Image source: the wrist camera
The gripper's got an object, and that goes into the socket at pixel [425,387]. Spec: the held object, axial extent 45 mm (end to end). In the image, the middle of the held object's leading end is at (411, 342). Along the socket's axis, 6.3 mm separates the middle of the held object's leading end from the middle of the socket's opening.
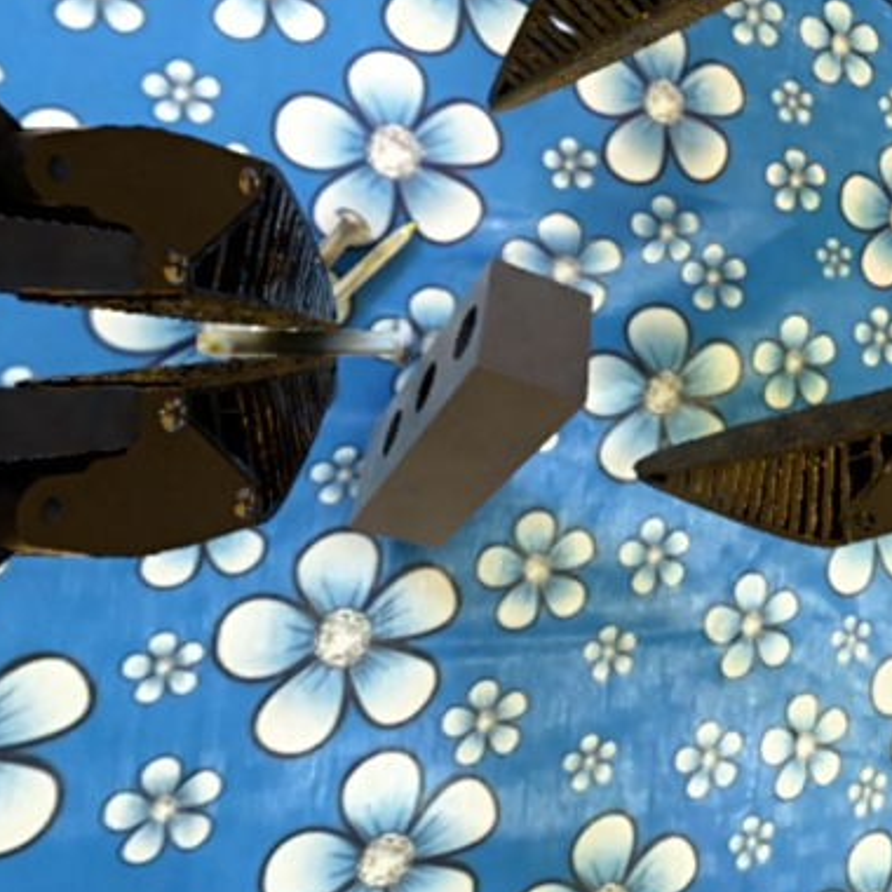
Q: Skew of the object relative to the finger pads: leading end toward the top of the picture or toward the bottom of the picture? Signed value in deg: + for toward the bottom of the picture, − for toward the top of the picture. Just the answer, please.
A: 0
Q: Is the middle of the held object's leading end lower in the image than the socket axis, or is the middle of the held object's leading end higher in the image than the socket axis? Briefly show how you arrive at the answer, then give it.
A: Leading end at (411, 342), socket at (425, 387)
Gap along the axis ≈ 6.3 mm
Pushed straight in, it lands at (436, 351)
Its miss has a component of 37.4 px toward the top of the picture
Scale that way ≈ 4.21 px/mm
Offset = 37.4 / 4.21 = 8.9 mm
Answer: higher
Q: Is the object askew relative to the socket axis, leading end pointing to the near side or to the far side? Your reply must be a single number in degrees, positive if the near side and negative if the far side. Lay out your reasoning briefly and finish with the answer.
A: If it were straight, the object would be seen about 80° from end-on
It's seen about 74° from end-on
Its rear end leans 80 - 74 = 6° to the near side, so its leading end points to the far side
Answer: -6
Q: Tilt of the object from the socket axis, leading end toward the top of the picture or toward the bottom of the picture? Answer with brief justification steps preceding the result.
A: Leading end at (411, 342)
30 mm back along its center line: (275, 343)
If it were straight, that would be at (281, 300)
The difference has a component of 43.1 px toward the bottom of the picture
At about 4.55 px/mm, that's 43.1 / 4.55 = 9.5 mm
Its rear end leans asin(9.5 / 30) = 18° that way, so its leading end points toward the top of the picture
Answer: up
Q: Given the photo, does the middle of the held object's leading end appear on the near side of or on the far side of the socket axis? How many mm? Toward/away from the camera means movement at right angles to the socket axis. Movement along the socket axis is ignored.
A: Hard to tell from this view: somewhere between 1.0 mm to the near side and 11.0 mm to the far side. I'd look again from closer, or from another side.
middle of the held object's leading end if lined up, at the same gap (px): (400, 379)
